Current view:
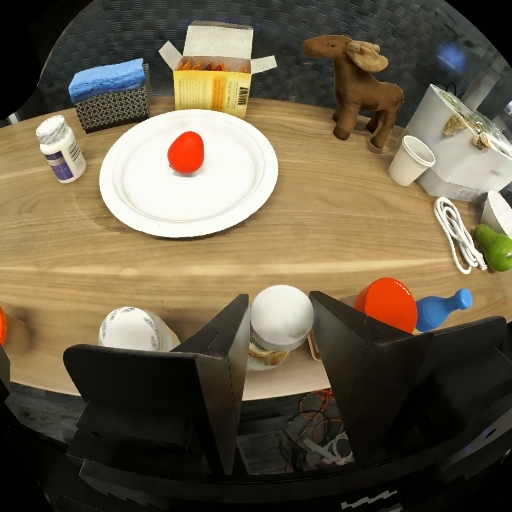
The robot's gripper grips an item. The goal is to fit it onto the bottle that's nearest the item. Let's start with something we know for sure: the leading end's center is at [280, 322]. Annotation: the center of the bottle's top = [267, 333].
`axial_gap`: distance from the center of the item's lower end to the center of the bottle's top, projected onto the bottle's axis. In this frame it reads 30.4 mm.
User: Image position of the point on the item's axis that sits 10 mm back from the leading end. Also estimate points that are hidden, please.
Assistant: [281, 314]

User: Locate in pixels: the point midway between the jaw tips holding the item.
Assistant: [274, 303]

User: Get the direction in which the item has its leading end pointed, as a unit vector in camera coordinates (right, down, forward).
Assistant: [0.02, 0.56, 0.83]

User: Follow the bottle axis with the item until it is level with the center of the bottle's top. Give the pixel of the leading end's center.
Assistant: [266, 332]

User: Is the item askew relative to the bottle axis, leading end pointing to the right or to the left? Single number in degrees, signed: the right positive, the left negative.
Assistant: 10

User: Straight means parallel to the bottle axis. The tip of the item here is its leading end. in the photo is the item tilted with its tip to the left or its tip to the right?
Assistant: right

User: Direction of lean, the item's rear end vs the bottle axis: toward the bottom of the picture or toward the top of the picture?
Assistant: Up
